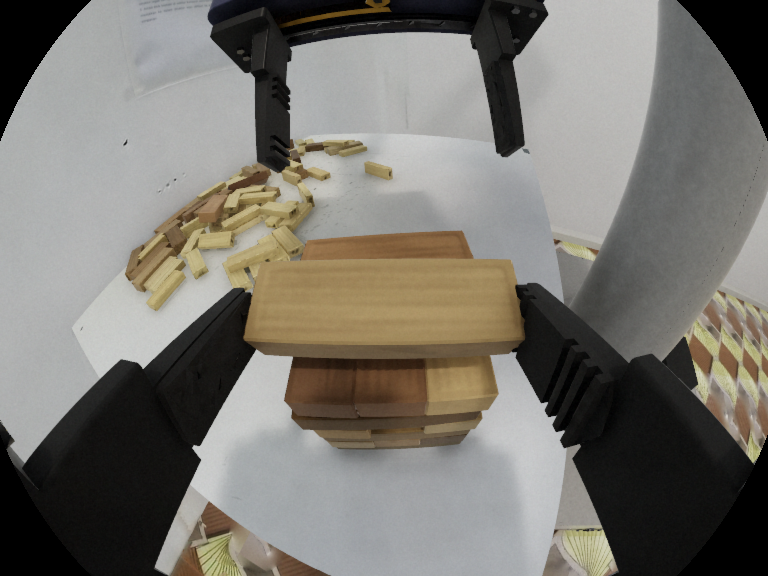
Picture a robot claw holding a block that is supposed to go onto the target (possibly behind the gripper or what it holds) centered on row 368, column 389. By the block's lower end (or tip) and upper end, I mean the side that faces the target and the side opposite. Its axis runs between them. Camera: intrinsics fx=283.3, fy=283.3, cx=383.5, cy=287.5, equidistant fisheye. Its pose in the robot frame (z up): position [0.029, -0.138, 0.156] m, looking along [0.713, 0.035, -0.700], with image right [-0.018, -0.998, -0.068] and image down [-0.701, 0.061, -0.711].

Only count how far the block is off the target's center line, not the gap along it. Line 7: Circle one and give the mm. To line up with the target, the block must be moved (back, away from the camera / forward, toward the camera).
Forward, toward the camera, 5 mm
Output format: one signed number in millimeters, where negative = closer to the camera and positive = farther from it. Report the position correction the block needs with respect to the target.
-5
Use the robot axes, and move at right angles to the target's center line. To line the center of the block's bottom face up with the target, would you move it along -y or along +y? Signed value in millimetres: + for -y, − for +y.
0
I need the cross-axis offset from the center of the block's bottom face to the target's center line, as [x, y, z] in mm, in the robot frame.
[-4.5, 0.0, 0.0]
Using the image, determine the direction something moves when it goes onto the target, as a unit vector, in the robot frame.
[0.00, 0.00, -1.00]
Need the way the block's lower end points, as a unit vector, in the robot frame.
[0.29, 0.03, -0.96]
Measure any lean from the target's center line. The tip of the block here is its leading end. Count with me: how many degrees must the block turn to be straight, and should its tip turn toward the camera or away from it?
17 degrees, toward the camera.
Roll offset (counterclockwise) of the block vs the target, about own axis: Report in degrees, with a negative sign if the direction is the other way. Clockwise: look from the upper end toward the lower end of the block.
-1
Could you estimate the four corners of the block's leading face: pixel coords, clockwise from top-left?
[275, 284], [497, 282], [509, 354], [263, 355]
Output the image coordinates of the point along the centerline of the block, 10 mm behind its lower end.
[384, 303]
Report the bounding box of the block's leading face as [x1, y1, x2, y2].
[263, 282, 509, 355]
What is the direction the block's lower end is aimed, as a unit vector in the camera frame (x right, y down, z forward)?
[0.03, 0.48, 0.88]
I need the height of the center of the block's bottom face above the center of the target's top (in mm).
19
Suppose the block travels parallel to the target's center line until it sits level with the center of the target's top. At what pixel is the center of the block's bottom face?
[389, 356]
